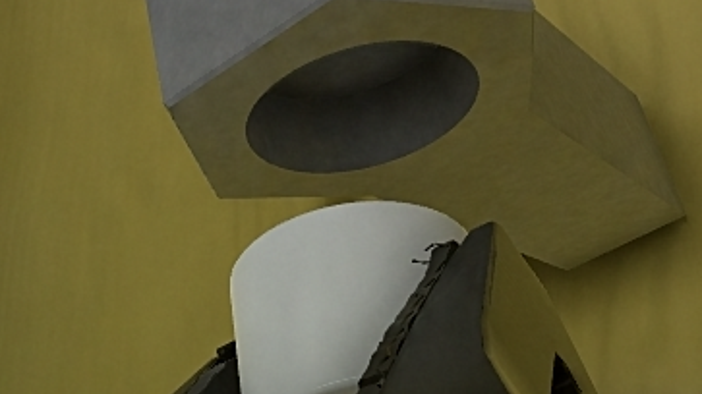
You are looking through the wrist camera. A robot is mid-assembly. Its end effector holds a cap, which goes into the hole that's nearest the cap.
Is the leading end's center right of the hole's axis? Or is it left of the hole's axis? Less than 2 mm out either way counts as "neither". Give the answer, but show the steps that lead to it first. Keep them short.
Leading end at (353, 272), hole at (364, 112)
Gap along the axis ≈ 18.3 mm
Pushed straight in, it lands at (316, 122)
Its miss has a component of 48.7 px left
Scale that way ≈ 8.98 px/mm
Offset = 48.7 / 8.98 = 5.4 mm
Answer: left
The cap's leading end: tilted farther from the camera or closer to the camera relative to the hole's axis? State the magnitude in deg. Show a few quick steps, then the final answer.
If it were straight, the cap would be seen about 68° from end-on
It's seen about 58° from end-on
Its tail end leans 68 - 58 = 10° closer to the camera, so its leading end points farther from the camera
Answer: farther, 10 degrees
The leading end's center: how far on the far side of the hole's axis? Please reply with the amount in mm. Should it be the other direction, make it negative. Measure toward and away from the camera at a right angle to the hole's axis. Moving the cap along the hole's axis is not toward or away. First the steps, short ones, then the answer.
Leading end at (353, 272), hole at (364, 112)
Gap along the axis ≈ 18.3 mm
Pushed straight in, it lands at (316, 122)
Its miss has a component of 2.1 px closer to the camera
Scale that way ≈ 4.5 px/mm
Offset = 2.1 / 4.5 = 0.5 mm
Answer: -0.5
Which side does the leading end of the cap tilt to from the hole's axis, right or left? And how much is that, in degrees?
right, 4 degrees
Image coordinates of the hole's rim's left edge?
(247, 142)
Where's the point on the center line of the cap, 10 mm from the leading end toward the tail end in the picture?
(367, 358)
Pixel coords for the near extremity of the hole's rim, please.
(350, 47)
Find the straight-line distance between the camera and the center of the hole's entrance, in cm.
11.8 cm
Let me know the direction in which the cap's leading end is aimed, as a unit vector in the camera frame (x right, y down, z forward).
[-0.16, -0.78, 0.61]
